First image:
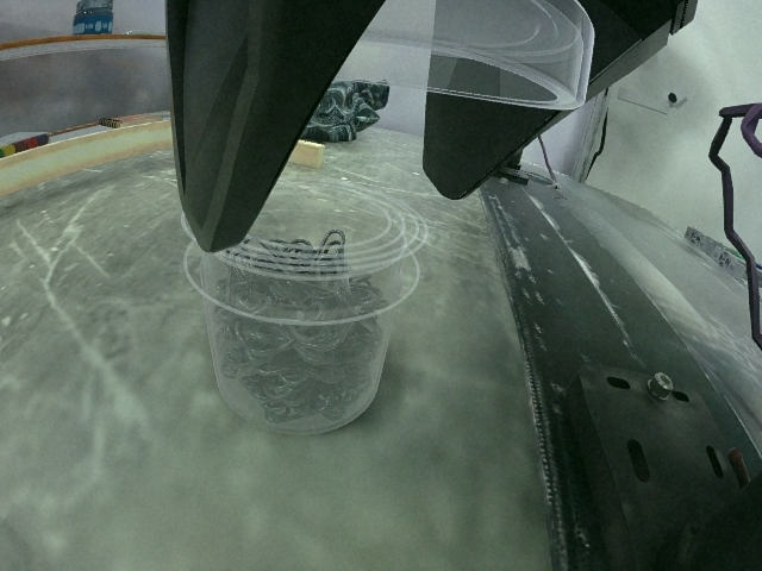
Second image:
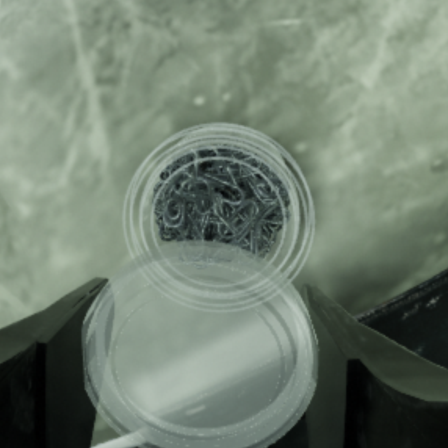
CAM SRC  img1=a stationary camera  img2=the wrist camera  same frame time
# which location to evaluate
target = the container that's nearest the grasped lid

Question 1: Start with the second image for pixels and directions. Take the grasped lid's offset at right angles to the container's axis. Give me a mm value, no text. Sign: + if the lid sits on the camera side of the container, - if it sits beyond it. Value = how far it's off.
-24.0
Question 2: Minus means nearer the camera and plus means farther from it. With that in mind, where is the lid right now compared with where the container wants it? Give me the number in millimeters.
+24.0 mm
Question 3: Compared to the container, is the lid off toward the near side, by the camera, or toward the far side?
Toward the far side, 24.0 mm.
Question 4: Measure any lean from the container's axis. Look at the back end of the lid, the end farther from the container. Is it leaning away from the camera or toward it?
Toward it
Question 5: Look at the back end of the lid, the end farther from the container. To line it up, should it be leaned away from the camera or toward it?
Away
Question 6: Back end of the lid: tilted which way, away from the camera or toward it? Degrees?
Toward the camera, 4°
